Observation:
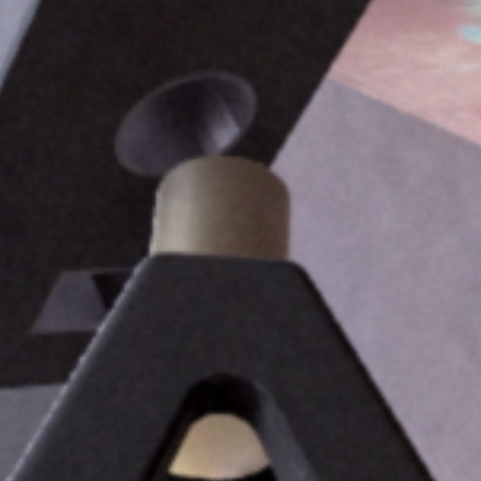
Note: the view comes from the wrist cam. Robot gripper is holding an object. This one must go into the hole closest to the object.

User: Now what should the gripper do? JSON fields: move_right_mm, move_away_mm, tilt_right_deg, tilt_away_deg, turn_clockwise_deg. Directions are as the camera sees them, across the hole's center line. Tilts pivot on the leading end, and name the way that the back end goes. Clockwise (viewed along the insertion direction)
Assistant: {"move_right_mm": -0.2, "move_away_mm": 2.1, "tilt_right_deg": 24, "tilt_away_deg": 10, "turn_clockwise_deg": 0}
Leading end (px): [224, 198]
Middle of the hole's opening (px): [186, 125]
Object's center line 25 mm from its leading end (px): [206, 420]
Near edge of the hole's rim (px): [168, 88]
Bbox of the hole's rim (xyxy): [122, 77, 248, 171]
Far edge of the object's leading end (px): [239, 239]
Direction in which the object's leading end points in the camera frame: [0.05, -0.70, 0.71]
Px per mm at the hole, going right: 9.7
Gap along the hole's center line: 11.6 mm
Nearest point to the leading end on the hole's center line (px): [228, 209]
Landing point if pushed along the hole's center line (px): [182, 113]
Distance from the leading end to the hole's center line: 2.1 mm
